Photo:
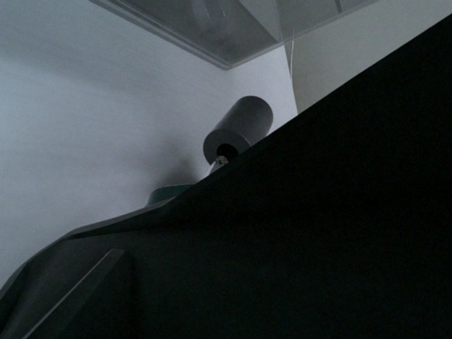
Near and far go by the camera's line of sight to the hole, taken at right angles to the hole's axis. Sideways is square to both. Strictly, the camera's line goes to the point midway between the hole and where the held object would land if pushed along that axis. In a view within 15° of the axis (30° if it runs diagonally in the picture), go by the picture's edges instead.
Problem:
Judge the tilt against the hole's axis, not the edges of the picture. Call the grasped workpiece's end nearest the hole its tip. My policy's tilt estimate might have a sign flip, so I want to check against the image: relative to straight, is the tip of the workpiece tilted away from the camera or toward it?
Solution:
The tip is tilted away from the camera.
